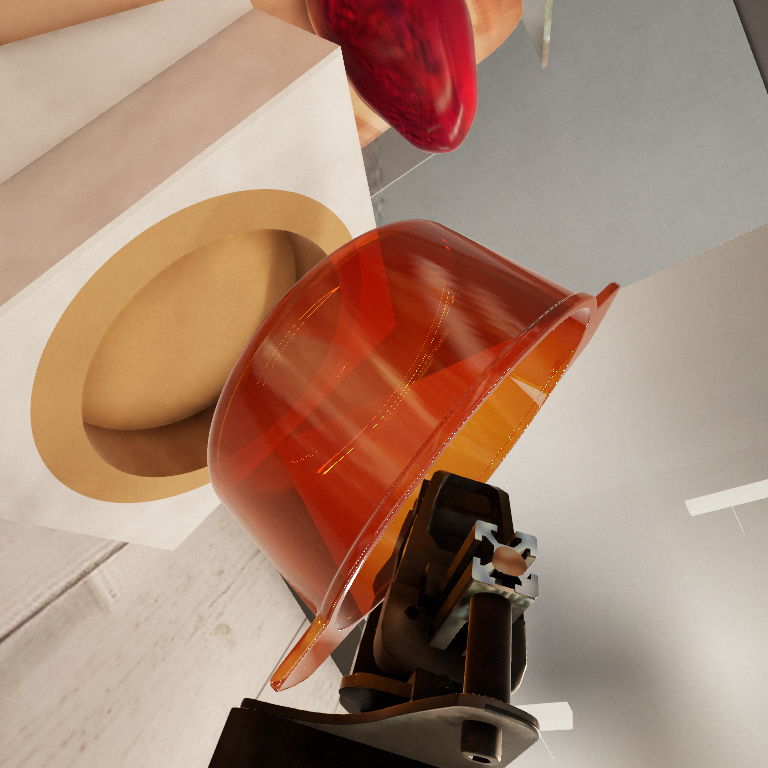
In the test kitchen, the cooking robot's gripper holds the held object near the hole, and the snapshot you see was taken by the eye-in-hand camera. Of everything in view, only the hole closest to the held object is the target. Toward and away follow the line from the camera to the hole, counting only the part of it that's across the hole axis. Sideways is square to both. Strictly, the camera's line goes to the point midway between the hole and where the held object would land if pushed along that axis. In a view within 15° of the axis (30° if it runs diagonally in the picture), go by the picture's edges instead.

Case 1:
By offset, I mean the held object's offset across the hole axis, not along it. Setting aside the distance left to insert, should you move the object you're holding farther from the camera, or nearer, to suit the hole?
Farther
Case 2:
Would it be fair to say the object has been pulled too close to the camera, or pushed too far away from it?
pulled
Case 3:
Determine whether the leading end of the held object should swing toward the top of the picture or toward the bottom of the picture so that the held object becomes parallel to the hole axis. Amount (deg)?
0°
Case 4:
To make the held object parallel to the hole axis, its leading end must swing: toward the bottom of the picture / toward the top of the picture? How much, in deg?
0°
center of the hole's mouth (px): (236, 365)
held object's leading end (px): (345, 371)
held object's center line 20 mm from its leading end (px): (408, 421)
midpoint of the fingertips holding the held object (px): (452, 504)
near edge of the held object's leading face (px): (278, 291)
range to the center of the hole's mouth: 14.0 cm
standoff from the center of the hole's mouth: 33.2 mm
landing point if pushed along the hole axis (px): (258, 300)
